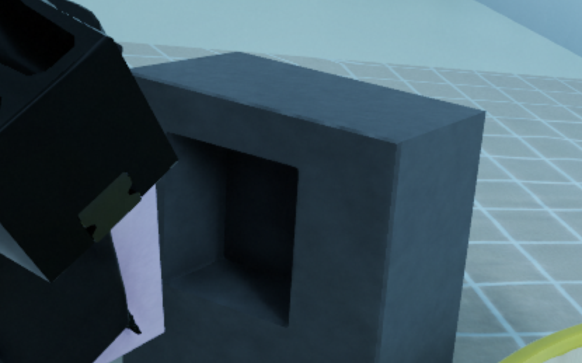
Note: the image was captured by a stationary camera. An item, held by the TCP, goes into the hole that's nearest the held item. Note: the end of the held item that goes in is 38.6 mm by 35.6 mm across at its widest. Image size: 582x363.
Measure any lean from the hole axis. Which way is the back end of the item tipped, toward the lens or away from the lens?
Away from the lens
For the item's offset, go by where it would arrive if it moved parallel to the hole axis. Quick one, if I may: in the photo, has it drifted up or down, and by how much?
Up, 11 mm
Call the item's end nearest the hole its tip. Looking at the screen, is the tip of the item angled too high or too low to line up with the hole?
Too high
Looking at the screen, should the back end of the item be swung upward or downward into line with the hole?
upward
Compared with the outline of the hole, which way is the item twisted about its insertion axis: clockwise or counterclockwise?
It's twisted clockwise.
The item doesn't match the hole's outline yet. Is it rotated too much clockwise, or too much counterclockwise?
It's rotated too much clockwise.
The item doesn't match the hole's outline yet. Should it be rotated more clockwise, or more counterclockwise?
It should be rotated more counterclockwise.
